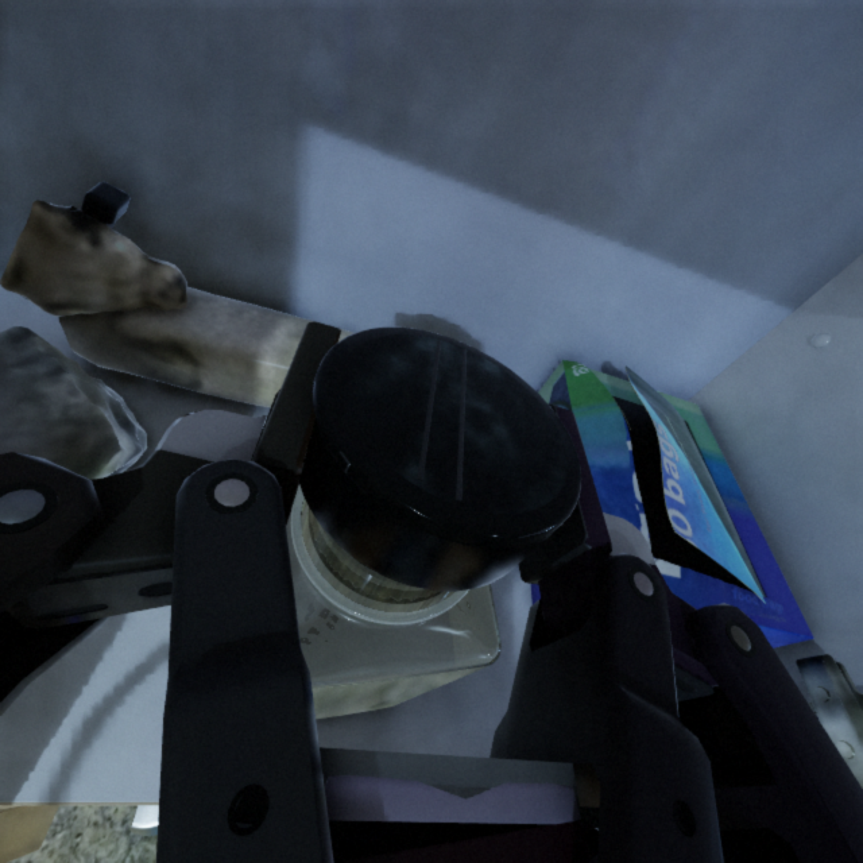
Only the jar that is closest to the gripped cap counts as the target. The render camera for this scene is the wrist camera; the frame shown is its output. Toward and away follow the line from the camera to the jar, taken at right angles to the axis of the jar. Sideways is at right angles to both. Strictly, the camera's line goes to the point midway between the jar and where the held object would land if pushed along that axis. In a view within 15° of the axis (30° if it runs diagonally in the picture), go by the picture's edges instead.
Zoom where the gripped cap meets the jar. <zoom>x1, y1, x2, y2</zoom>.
<zoom>180, 320, 560, 700</zoom>
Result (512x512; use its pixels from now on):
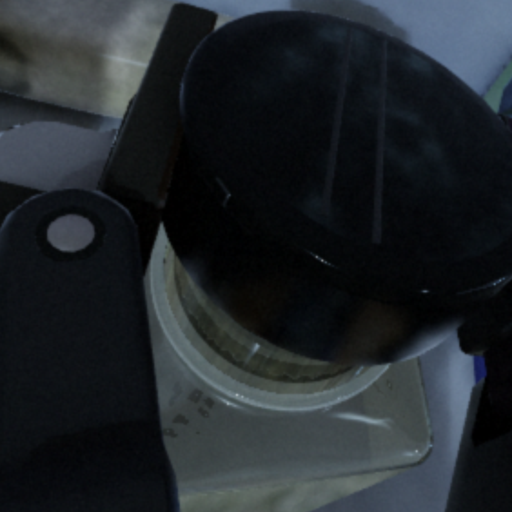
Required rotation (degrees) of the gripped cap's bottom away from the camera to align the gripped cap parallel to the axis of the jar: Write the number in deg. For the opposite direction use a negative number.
8.4
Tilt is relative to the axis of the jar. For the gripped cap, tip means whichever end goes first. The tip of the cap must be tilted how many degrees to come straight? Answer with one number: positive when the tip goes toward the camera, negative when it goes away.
-8.4°
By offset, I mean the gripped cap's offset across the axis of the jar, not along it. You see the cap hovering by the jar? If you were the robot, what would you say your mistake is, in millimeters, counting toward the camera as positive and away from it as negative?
+3.7 mm
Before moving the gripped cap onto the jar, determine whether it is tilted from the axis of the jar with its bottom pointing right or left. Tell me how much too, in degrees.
Left, 1.4°
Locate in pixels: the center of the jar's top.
(312, 228)
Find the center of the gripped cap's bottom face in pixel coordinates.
(328, 204)
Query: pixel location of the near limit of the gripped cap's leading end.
(254, 338)
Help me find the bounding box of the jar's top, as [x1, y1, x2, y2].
[178, 127, 430, 361]
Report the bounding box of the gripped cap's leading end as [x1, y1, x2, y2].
[156, 92, 473, 368]
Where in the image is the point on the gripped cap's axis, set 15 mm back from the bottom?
(366, 142)
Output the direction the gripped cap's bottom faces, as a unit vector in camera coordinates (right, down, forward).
[-0.39, 0.68, 0.63]
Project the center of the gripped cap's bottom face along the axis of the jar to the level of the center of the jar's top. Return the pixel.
(306, 244)
